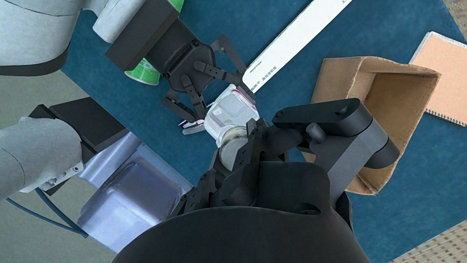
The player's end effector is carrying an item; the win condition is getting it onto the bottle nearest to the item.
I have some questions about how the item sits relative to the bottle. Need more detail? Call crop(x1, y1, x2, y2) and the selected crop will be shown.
crop(200, 80, 300, 180)
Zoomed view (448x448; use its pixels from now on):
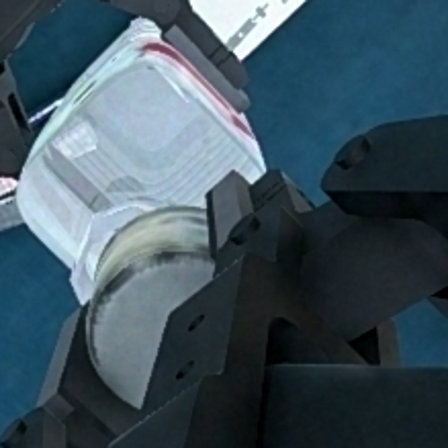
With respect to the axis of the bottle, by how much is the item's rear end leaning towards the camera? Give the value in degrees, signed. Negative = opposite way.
-1
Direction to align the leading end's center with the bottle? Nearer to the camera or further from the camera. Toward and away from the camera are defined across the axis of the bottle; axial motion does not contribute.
Further
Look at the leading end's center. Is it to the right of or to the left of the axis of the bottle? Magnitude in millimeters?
Right, 10.1 mm
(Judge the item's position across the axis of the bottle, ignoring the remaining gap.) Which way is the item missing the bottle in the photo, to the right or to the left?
It's missing it to the right.
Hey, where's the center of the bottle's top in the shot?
(130, 281)
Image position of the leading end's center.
(180, 288)
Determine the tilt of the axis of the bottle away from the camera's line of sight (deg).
22°
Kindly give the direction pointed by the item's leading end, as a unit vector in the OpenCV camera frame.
[0.03, -0.33, 0.94]
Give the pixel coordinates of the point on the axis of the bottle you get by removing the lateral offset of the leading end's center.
(124, 337)
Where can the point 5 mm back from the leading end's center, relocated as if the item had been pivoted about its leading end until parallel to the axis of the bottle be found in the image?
(181, 298)
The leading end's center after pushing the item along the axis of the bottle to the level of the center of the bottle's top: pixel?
(179, 237)
